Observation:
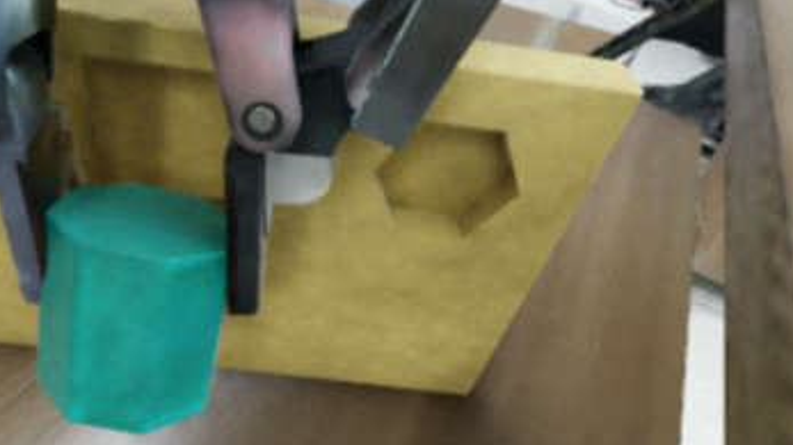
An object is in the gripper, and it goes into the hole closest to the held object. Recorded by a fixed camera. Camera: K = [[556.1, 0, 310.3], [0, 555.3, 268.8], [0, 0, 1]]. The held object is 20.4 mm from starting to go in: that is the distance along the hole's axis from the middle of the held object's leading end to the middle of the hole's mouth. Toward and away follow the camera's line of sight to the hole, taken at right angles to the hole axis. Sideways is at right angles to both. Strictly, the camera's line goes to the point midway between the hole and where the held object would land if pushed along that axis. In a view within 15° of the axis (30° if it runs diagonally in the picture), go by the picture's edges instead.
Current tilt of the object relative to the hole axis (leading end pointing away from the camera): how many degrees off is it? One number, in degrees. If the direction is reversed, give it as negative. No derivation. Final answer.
19

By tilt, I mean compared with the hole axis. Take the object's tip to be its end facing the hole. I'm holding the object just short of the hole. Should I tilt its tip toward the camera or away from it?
Toward the camera.

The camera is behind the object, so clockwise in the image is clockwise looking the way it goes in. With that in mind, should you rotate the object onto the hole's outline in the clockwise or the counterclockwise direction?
Rotate it in the counterclockwise direction.

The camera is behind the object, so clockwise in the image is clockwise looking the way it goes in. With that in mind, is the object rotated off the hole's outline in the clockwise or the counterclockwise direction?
It's rotated off in the clockwise direction.

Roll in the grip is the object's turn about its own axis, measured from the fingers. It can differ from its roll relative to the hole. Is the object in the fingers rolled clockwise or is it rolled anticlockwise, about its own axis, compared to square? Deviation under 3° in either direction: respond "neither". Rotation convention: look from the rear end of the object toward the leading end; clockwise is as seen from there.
clockwise

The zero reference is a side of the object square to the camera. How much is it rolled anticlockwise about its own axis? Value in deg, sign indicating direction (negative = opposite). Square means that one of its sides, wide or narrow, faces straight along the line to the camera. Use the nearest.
22

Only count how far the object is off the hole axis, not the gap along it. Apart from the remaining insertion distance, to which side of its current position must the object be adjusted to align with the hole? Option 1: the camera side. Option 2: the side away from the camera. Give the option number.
1

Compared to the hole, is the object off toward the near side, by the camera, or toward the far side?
Toward the far side, 18.5 mm.

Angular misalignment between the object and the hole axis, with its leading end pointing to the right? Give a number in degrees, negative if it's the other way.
7

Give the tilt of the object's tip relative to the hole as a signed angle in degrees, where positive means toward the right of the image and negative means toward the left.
+7°
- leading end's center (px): [160, 266]
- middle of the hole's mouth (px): [156, 147]
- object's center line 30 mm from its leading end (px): [122, 327]
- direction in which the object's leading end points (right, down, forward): [0.01, -0.41, 0.91]
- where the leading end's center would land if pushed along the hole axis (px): [178, 215]
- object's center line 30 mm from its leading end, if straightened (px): [126, 364]
